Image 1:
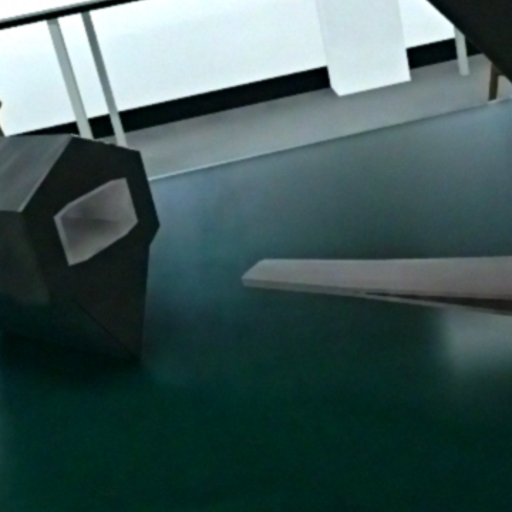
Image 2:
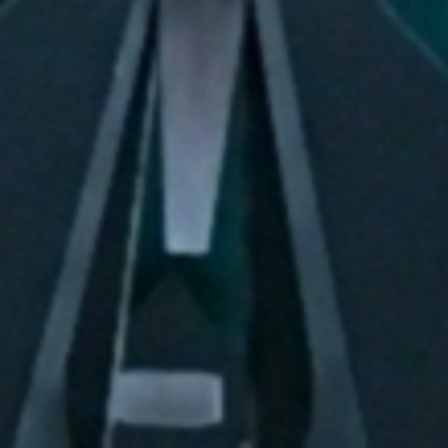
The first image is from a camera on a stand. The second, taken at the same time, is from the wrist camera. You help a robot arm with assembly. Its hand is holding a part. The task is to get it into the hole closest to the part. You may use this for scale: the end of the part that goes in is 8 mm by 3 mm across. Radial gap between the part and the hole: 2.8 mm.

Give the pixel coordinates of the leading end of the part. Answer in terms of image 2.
[186, 248]
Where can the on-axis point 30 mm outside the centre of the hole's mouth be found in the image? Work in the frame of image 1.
[248, 229]
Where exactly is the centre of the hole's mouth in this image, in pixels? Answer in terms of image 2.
[167, 397]
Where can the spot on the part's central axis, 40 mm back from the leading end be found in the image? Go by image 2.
[199, 47]
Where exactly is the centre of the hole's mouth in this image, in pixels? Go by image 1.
[98, 219]
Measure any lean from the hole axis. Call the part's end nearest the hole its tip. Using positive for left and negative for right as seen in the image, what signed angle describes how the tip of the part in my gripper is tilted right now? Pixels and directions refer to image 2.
3°
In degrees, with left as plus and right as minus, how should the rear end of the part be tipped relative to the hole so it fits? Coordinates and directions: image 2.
+3°
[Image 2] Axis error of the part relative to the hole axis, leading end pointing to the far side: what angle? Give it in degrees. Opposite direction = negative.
+5
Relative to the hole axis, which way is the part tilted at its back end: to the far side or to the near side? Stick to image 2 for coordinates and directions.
Near side
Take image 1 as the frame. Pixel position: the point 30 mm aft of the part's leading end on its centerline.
[470, 282]
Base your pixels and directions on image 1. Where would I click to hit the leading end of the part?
[254, 272]
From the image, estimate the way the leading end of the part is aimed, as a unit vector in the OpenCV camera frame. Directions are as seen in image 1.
[-0.80, 0.09, 0.60]
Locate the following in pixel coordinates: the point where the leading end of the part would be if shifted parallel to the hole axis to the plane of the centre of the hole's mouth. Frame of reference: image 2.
[192, 374]
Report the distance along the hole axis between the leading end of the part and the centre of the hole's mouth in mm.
32.1 mm
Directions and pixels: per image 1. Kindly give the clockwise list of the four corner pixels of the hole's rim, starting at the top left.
[58, 213], [121, 179], [134, 225], [74, 263]
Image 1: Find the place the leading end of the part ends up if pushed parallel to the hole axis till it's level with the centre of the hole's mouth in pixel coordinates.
[90, 254]
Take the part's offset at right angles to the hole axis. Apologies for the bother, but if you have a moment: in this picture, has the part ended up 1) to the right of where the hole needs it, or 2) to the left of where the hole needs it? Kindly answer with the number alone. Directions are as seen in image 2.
1
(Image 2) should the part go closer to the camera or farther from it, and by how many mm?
closer to the camera, 4.2 mm
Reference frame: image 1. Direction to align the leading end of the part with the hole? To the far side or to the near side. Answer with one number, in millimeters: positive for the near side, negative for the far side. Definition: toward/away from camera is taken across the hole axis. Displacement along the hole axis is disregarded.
-0.7
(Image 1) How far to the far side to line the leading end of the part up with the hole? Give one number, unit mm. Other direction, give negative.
+0.7
